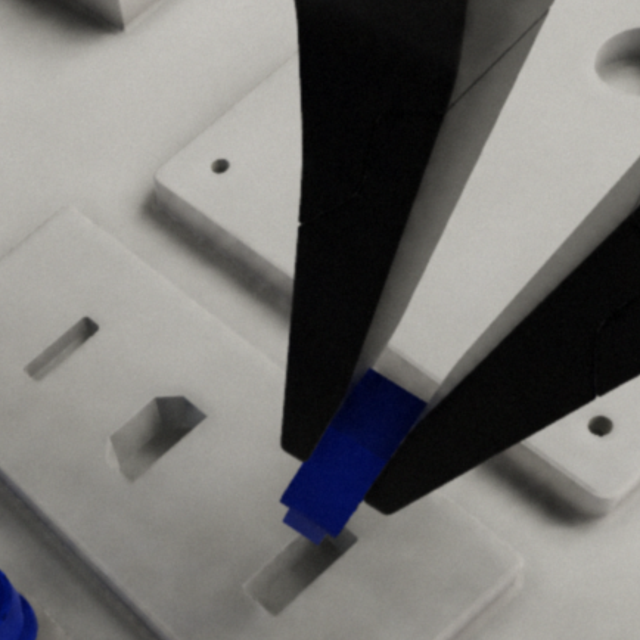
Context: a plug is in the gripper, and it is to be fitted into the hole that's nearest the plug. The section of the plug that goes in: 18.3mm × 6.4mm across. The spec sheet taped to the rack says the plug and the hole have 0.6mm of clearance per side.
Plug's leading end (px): (334, 486)
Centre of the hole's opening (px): (299, 563)
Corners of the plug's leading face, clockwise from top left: (349, 429), (385, 452), (318, 545), (281, 521)

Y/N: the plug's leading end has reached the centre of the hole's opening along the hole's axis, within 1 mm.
No
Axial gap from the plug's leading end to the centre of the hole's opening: 19 mm
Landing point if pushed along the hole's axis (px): (332, 539)
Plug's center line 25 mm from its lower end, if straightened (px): (337, 394)

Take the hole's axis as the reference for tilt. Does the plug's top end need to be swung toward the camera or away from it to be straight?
The top end needs to be swung away from the camera.

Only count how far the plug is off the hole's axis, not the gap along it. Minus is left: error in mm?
5 mm

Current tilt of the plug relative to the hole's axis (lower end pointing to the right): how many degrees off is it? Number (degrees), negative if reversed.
-11

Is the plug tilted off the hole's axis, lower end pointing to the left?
Yes

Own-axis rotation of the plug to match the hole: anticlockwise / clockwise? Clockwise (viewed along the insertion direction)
Clockwise

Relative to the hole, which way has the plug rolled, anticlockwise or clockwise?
Anticlockwise

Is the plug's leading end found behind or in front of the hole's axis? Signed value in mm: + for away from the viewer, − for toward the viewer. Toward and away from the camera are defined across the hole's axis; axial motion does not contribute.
4

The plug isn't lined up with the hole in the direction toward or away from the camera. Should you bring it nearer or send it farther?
Nearer
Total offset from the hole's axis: 7 mm
